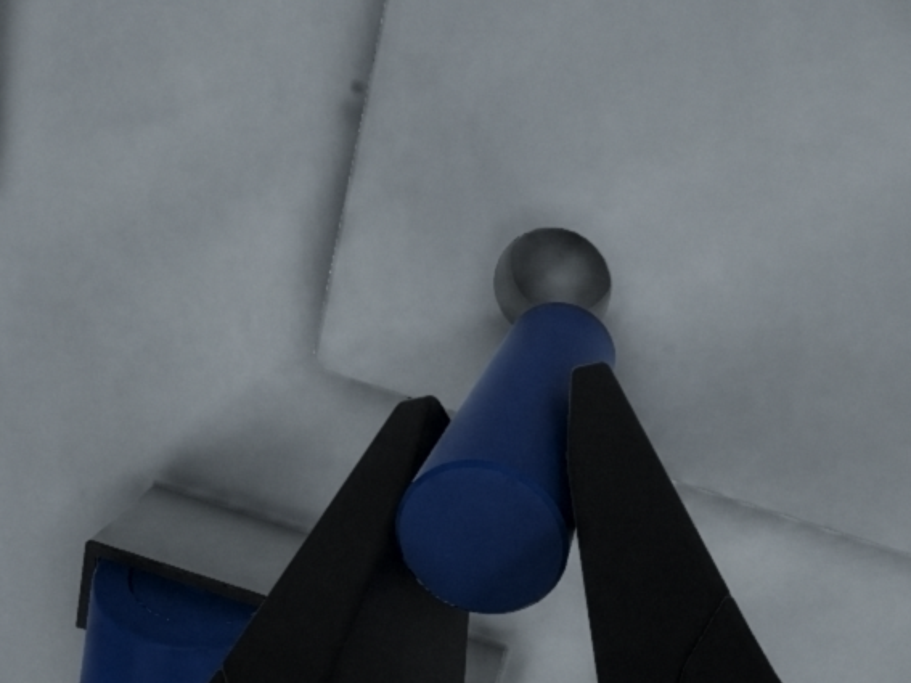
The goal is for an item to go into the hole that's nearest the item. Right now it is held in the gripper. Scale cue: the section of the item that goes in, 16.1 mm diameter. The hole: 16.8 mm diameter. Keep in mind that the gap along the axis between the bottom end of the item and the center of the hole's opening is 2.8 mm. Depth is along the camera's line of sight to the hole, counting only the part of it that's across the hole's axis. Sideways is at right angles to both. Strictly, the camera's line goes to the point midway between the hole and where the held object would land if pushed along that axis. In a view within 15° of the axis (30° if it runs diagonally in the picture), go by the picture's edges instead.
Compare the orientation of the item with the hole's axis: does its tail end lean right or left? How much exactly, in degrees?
1 degree left
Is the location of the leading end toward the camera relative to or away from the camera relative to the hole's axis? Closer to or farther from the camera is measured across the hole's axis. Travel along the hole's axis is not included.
Away
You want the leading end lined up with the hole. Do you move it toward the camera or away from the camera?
Toward
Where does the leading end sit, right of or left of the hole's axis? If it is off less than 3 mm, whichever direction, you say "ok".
Right
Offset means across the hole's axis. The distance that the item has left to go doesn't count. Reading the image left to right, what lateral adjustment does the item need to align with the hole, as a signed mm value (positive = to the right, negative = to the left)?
-5 mm
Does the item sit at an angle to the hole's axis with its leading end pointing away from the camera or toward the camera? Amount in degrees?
1 degree toward
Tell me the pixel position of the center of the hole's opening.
(552, 286)
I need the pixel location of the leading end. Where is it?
(560, 354)
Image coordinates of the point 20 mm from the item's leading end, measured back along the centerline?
(537, 410)
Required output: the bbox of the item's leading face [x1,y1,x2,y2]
[505, 301, 615, 406]
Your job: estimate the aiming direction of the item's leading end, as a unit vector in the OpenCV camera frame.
[0.14, -0.32, 0.94]
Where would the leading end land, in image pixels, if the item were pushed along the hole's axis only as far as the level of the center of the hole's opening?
(562, 348)
